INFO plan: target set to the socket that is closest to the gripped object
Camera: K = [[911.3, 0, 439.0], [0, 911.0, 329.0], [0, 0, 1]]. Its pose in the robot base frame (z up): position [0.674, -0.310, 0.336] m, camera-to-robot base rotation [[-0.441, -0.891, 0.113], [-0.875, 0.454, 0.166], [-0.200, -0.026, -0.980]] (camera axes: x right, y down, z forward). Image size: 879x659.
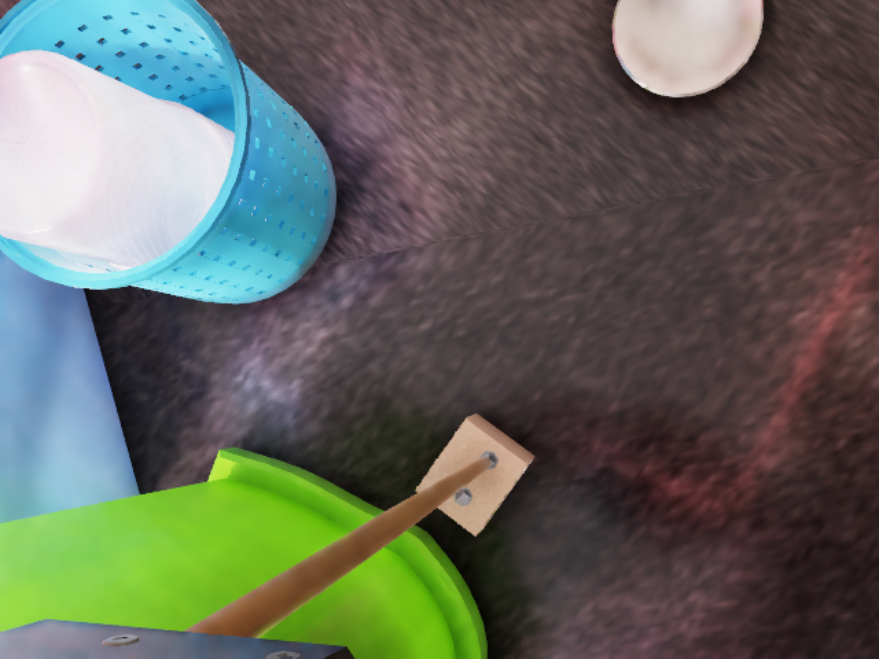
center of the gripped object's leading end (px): (484, 462)

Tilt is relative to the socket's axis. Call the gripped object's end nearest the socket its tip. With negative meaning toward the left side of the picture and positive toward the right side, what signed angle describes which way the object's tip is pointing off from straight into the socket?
+4°

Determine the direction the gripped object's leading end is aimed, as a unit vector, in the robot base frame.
[-0.01, -0.07, -1.00]
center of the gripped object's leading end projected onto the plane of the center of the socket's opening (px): (485, 462)
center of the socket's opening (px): (488, 460)

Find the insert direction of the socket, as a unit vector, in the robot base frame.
[0.00, 0.00, -1.00]

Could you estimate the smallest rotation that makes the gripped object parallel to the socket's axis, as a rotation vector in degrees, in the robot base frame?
[4, 0, 0]

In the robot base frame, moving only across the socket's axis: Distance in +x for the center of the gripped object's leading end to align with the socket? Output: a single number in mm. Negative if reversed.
0.1

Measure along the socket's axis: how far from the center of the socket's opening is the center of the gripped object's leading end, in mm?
Hard to tell from nearly end-on: about 0 to 12 mm. A look from the side would help.
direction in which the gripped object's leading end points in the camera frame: [0.26, 0.00, 0.97]
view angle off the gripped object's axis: 15°
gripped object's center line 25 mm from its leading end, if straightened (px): (473, 472)

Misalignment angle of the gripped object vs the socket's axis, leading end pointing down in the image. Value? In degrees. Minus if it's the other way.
-1

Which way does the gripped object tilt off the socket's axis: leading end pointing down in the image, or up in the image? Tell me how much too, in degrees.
1° up

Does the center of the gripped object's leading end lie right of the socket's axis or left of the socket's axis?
left
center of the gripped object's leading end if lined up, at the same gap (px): (488, 460)
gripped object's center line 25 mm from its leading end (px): (468, 473)
